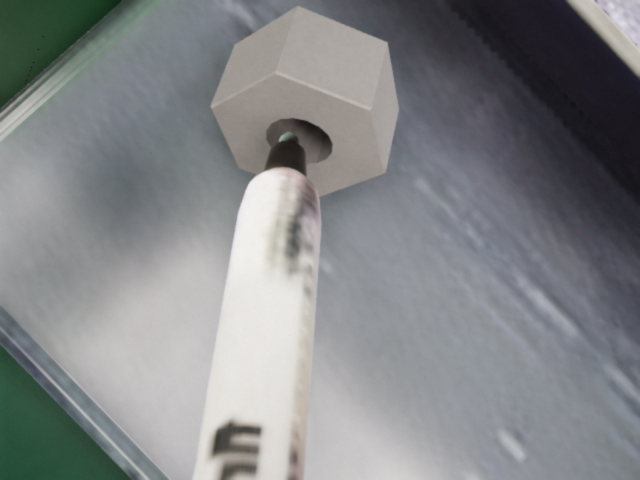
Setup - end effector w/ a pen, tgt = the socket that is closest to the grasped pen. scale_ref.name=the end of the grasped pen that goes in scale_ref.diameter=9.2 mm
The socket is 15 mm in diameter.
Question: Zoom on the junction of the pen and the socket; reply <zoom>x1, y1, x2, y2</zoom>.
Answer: <zoom>180, 60, 390, 270</zoom>
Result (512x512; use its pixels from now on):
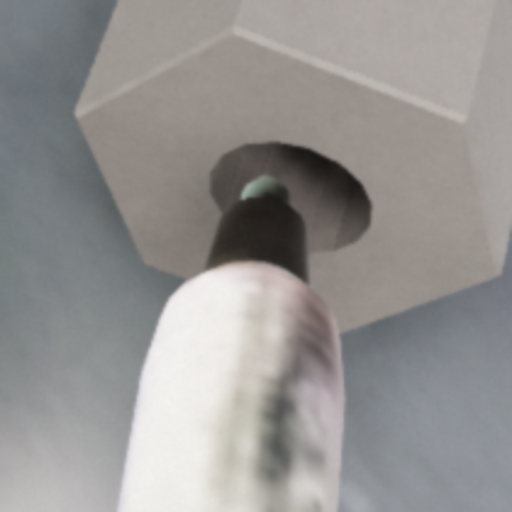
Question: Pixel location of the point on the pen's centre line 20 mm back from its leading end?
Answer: (249, 341)
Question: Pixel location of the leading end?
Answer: (267, 183)
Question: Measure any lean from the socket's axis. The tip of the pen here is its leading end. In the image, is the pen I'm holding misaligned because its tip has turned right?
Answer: No
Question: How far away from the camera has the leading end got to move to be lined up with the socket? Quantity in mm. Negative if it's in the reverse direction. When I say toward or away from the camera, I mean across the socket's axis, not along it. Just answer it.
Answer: 2.1
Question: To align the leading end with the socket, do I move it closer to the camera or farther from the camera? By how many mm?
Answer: 2.1 mm farther
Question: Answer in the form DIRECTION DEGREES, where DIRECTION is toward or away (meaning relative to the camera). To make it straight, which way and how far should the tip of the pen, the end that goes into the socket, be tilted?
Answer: toward 12
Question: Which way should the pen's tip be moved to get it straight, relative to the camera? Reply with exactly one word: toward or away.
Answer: toward
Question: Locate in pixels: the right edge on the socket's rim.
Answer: (370, 224)
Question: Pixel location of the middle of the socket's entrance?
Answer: (290, 199)
